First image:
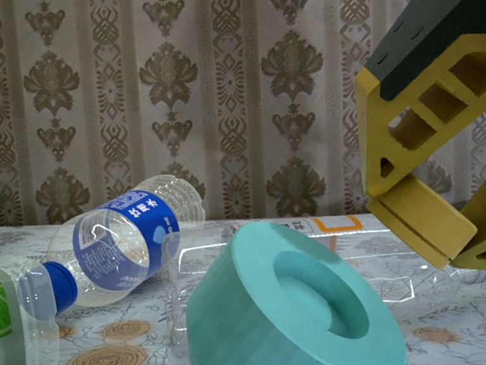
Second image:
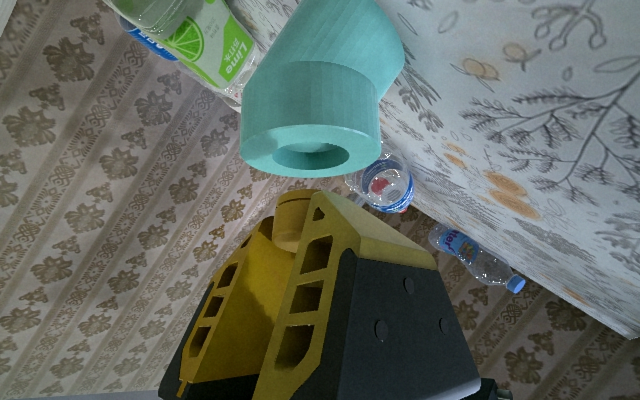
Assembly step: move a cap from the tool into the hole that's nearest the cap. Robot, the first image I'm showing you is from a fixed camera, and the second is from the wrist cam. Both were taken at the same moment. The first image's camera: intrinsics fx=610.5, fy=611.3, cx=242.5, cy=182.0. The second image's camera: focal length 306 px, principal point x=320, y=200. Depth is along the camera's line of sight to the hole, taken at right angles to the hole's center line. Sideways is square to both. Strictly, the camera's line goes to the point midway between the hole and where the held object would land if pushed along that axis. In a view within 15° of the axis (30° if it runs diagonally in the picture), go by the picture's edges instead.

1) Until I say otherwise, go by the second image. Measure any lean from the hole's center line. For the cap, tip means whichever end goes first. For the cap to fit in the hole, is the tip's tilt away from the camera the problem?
Yes
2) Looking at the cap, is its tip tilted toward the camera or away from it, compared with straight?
away
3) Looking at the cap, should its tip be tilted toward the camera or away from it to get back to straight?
toward
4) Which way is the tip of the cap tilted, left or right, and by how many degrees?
Right, 5.2 degrees
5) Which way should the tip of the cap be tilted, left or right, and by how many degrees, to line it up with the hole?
Left, 5.2 degrees
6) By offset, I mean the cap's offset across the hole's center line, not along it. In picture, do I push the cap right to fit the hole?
No
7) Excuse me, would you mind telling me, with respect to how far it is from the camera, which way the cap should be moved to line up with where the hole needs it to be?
Farther from the camera
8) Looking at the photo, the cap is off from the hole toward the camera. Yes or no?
Yes
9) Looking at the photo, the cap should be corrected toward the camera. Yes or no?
No
